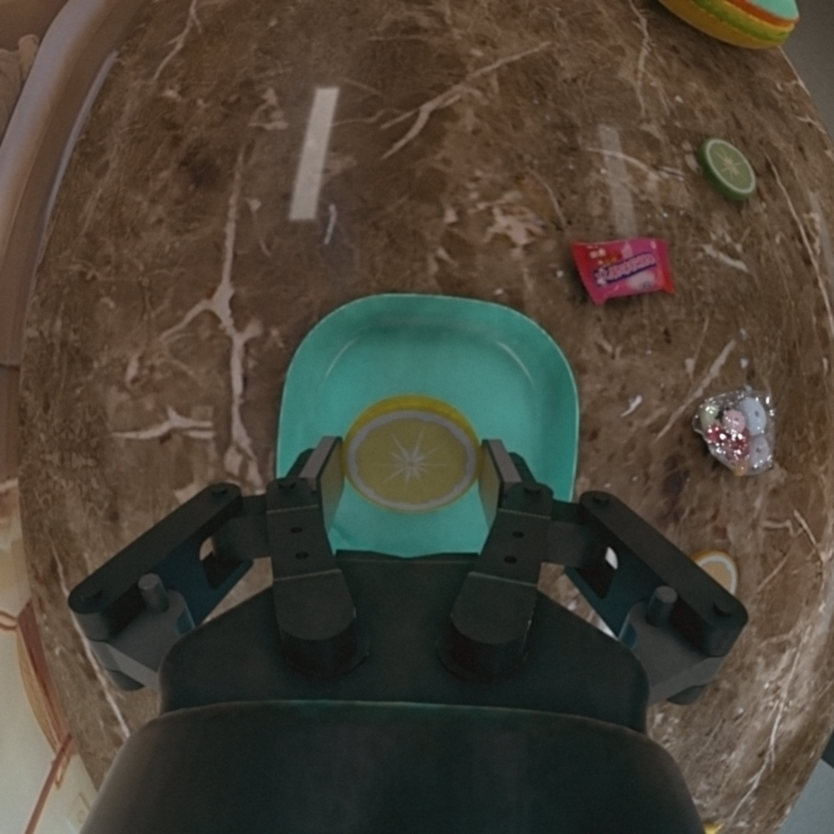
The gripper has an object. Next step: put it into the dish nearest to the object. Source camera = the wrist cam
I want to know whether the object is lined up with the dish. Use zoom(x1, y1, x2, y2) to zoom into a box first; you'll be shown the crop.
zoom(110, 180, 620, 690)
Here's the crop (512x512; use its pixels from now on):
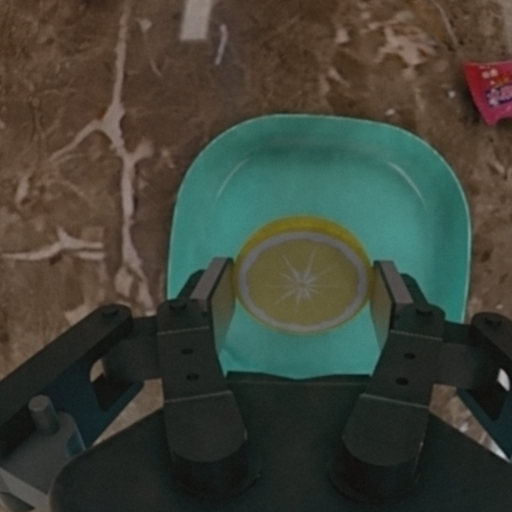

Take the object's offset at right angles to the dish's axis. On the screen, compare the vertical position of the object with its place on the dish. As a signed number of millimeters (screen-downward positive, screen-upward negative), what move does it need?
-1 mm

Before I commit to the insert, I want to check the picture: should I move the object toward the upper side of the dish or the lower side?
Move it toward the upper side in the picture.

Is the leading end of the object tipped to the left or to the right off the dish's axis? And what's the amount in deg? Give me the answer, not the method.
0.4 deg right

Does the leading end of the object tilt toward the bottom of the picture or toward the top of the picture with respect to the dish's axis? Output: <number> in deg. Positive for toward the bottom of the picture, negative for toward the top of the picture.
-36.1

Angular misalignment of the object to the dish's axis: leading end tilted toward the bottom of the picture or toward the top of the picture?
Up

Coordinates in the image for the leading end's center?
(303, 271)

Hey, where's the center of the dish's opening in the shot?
(320, 267)

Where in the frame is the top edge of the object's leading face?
(302, 213)

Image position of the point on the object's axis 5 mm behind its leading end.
(302, 279)

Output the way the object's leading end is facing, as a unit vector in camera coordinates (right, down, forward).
[0.01, -0.55, 0.83]

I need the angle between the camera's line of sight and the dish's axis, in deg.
2.0

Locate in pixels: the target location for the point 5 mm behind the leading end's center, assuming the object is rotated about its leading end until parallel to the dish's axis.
(302, 272)

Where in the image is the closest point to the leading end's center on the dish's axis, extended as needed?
(321, 269)

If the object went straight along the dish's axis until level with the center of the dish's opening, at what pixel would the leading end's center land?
(303, 269)
